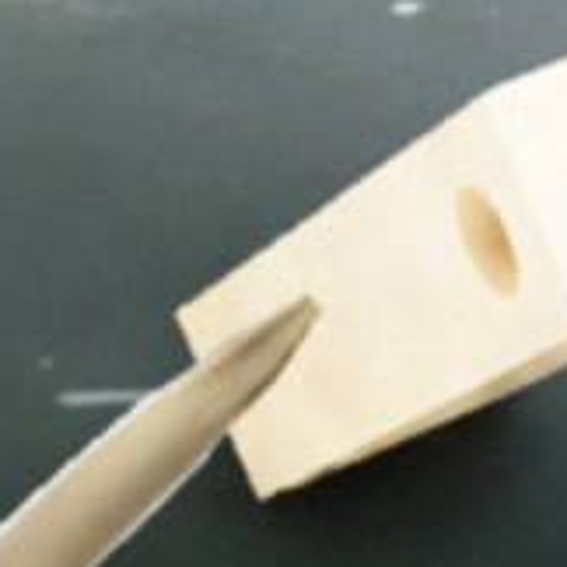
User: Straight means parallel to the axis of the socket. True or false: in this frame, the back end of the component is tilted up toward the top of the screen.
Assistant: False

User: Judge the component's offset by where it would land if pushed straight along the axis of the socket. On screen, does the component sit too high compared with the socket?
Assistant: Yes

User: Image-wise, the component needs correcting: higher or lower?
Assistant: Lower

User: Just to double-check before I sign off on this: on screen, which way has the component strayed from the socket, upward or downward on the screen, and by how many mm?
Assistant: Upward, 0.8 mm
